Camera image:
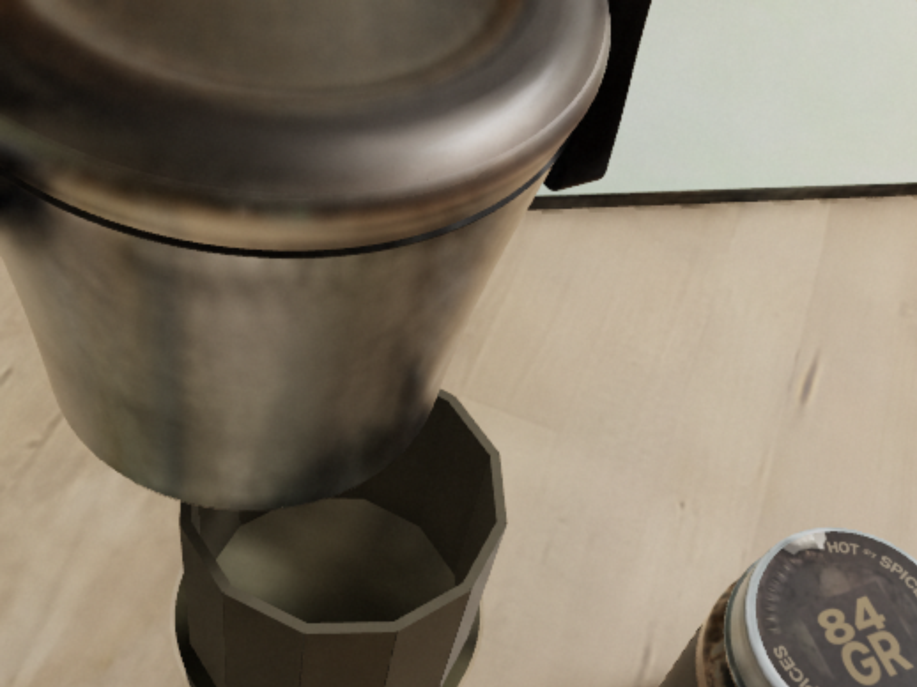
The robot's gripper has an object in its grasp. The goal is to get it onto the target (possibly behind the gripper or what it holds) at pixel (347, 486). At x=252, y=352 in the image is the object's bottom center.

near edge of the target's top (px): x=342, y=638
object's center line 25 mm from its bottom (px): x=258, y=215
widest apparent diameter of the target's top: 328 px
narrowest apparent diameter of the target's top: 275 px
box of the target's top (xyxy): [179, 358, 506, 633]
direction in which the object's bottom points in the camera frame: [-0.23, 0.57, 0.79]
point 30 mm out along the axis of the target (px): x=365, y=347
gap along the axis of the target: 9.9 mm
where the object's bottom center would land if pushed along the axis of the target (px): x=252, y=397
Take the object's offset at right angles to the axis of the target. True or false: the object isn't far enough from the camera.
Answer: False
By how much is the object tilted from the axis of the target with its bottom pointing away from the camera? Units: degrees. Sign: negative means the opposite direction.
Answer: -1
